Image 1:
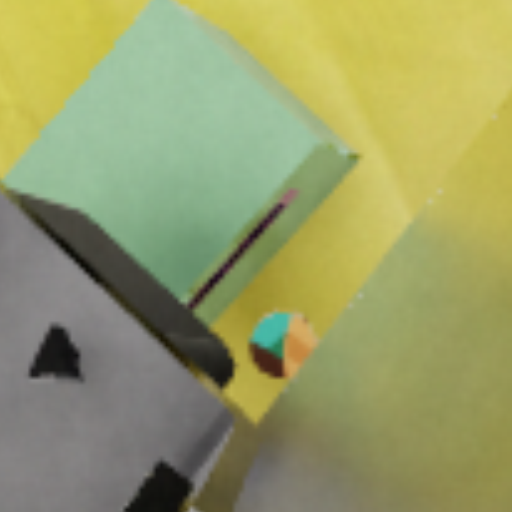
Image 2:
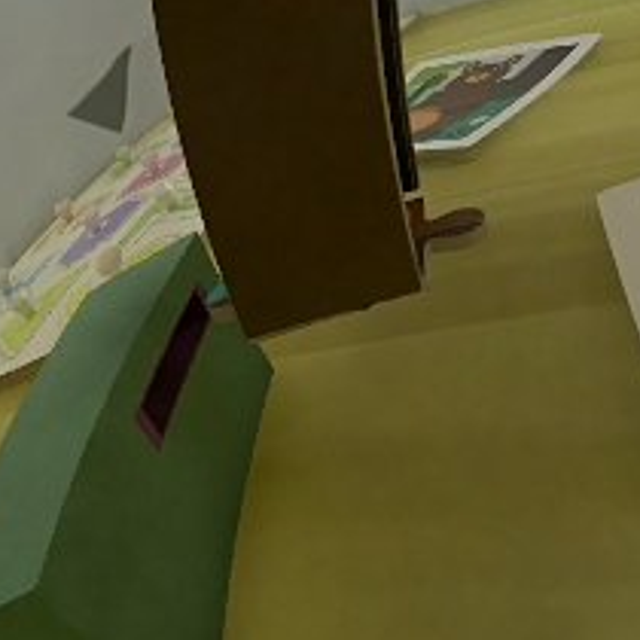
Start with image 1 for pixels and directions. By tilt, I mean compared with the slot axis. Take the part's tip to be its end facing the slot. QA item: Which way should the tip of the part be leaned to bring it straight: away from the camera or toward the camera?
The tip should be leaned 7° away from the camera.

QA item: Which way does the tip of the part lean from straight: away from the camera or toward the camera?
The tip leans 7° toward the camera.

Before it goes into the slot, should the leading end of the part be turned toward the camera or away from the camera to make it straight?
away

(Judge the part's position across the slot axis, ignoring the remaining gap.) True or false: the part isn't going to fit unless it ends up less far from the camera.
False

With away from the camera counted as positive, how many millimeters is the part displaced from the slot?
-5 mm

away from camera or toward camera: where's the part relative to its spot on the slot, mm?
toward camera, 5 mm

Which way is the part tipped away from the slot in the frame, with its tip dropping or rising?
dropping

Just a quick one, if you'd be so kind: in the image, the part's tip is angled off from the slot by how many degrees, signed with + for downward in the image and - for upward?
+7°
